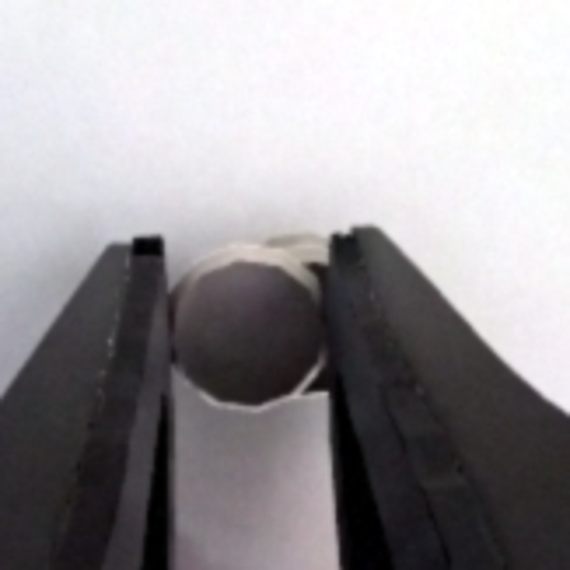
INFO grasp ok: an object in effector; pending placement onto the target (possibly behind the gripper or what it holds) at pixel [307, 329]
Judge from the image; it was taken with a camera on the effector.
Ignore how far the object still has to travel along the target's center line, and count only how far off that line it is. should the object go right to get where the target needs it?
yes
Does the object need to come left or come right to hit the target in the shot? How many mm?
Right, 5.9 mm
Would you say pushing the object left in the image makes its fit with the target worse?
Yes
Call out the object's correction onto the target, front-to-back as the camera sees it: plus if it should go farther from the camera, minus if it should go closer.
+2.5 mm
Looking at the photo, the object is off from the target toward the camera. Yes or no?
Yes
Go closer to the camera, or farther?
Farther.
